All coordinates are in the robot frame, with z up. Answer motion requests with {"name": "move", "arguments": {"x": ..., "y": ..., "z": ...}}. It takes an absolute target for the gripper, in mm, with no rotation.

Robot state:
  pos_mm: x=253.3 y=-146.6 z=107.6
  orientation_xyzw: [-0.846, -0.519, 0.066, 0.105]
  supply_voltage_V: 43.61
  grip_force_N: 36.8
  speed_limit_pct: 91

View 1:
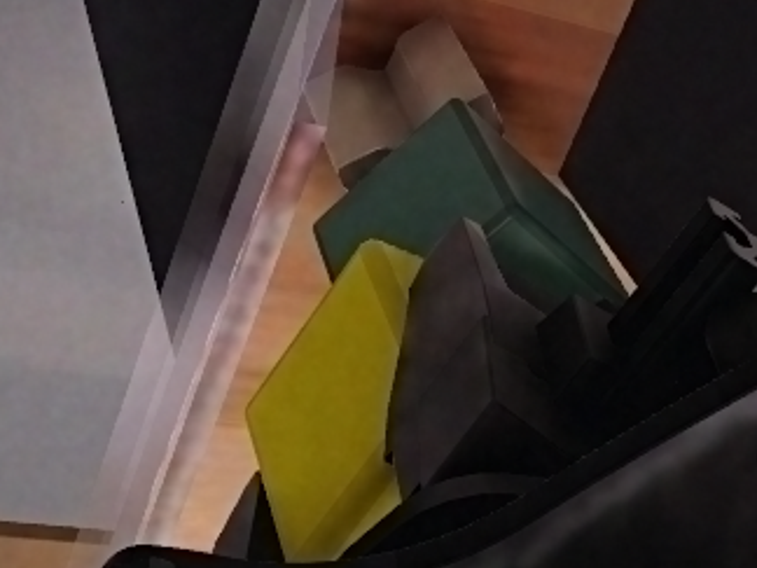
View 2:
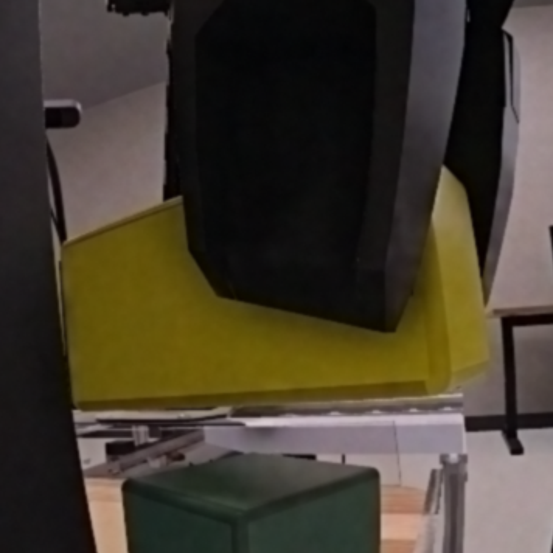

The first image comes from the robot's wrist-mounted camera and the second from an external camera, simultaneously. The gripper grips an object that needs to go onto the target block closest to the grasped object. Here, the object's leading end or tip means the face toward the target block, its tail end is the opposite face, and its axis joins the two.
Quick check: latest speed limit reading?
91%
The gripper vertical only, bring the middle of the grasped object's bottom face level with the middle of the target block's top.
{"name": "move", "arguments": {"x": 253.3, "y": -146.6, "z": 96.1}}
